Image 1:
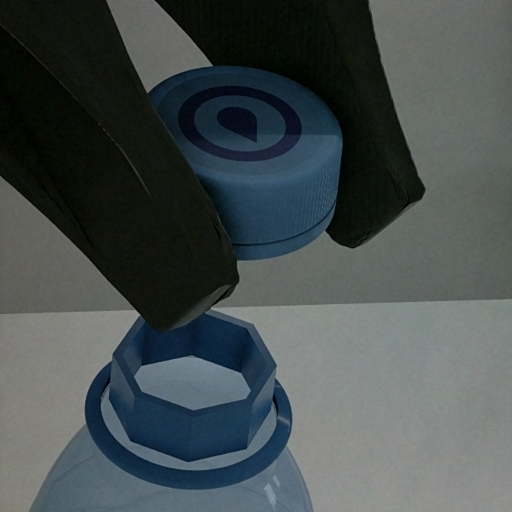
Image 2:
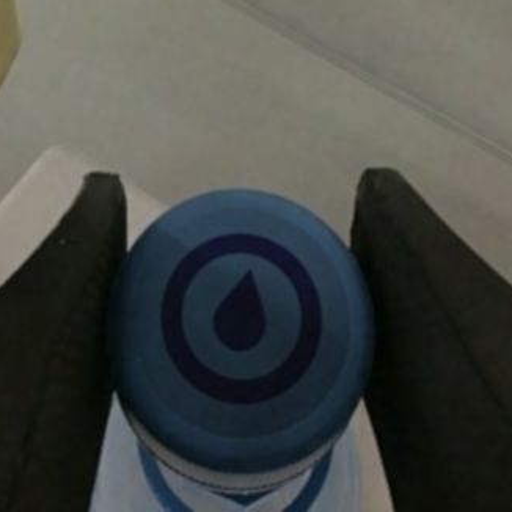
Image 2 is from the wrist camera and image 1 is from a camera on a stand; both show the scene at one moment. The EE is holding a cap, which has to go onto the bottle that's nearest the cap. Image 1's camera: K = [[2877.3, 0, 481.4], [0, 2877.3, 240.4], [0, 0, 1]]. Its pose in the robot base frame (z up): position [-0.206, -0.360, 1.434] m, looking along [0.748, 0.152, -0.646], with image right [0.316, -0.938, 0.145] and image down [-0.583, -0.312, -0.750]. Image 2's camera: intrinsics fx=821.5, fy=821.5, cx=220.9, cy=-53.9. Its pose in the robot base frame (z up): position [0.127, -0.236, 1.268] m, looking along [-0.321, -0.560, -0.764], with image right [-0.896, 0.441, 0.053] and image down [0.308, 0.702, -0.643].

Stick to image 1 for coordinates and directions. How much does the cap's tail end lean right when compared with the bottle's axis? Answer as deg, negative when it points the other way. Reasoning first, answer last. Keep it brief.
Bottom at [230, 194]
10 mm back along its center line: [237, 141]
If it were straight, that would be at [236, 142]
The difference has a component of 0.8 px right
At about 6.84 px/mm, that's 0.8 / 6.84 = 0.1 mm
Its tail end leans asin(0.1 / 10) = 1° that way, so its bottom points left
So: 1
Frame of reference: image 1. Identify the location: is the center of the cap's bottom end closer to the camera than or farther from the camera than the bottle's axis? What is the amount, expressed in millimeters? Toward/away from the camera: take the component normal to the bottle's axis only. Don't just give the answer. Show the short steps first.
Bottom at [230, 194], bottle at [194, 359]
Gap along the axis ≈ 33.1 mm
Pushed straight on, it lands at [211, 354]
Its miss has a component of 6.0 px farther from the camera
Scale that way ≈ 4.4 px/mm
Offset = 6.0 / 4.4 = 1.4 mm
So: farther, 1.4 mm
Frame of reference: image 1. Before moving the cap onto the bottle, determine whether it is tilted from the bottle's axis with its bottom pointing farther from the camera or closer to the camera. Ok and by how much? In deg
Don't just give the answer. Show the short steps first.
Bottom at [230, 194]
10 mm back along its center line: [237, 141]
If it were straight, that would be at [236, 142]
The difference has a component of 1.3 px farther from the camera
At about 4.29 px/mm, that's 1.3 / 4.29 = 0.3 mm
Its tail end leans asin(0.3 / 10) = 2° that way, so its bottom points closer to the camera
So: closer, 2 degrees
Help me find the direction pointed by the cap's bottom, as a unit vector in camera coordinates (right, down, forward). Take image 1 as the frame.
[-0.16, 0.77, 0.62]
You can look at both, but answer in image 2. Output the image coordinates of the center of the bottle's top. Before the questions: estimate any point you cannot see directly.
[240, 408]
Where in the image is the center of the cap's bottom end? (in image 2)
[237, 344]
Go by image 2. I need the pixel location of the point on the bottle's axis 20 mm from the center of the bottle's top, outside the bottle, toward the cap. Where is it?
[250, 377]
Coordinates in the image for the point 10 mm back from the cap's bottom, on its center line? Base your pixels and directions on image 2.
[240, 321]
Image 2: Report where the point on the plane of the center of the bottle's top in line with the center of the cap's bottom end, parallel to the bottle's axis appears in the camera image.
[222, 402]
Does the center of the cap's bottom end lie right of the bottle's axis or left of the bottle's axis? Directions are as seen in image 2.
left
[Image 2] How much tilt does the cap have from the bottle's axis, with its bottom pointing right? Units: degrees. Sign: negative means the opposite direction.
2
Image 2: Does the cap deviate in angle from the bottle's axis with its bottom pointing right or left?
right
